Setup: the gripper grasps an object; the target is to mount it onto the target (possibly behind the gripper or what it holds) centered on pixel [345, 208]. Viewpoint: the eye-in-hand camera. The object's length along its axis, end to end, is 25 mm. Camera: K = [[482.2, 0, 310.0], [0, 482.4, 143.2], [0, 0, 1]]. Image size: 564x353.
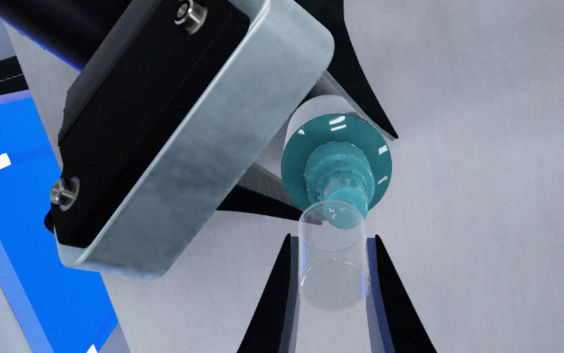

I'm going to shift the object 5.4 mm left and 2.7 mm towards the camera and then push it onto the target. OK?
Not yet. That move goes the wrong way. Tilt the object's back end 3 degrees right and 16 degrees towards the camera, pivoting on its leading end. Shift the object 5.4 mm right and 2.7 mm towards the camera. Then push it straight on.
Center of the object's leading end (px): (331, 226)
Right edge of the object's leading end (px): (364, 223)
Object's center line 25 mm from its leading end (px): (334, 287)
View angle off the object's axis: 39 degrees
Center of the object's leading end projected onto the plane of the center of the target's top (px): (330, 219)
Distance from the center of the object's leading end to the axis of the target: 6.0 mm
